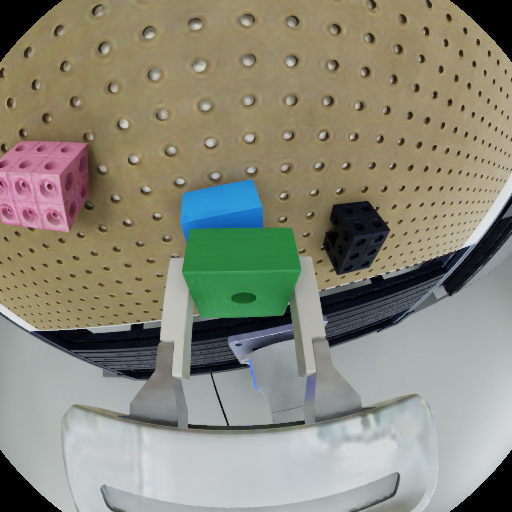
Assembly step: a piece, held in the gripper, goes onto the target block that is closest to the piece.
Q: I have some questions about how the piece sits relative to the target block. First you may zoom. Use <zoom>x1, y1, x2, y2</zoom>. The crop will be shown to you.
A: <zoom>150, 170, 340, 360</zoom>
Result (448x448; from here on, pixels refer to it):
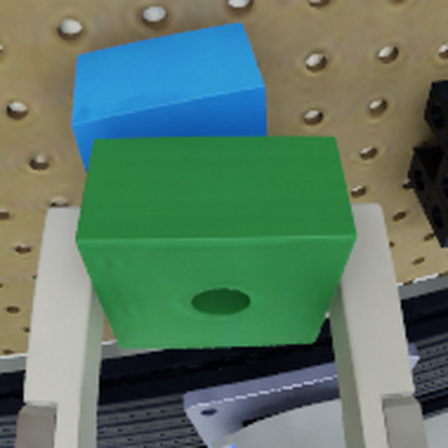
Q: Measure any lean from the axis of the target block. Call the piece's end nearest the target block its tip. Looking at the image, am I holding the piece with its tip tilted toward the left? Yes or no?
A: No
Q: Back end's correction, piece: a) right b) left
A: a
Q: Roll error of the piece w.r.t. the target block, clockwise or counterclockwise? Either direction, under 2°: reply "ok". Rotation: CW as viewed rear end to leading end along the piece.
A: Clockwise
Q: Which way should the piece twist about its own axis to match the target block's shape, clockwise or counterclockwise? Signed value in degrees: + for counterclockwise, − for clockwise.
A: 5.5
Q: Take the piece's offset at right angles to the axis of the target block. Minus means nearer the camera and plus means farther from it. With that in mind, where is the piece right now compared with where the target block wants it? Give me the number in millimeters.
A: +3.9 mm
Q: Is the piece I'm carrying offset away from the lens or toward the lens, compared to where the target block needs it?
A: It's offset away from the lens.
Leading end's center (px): x=214, y=209
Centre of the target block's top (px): x=178, y=184
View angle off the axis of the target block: 49.0°
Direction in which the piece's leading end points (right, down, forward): [-0.05, -0.79, 0.61]
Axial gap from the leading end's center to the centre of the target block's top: 0.0085 m
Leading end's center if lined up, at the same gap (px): x=181, y=206
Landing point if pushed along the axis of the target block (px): x=210, y=187
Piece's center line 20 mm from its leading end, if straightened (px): x=226, y=267
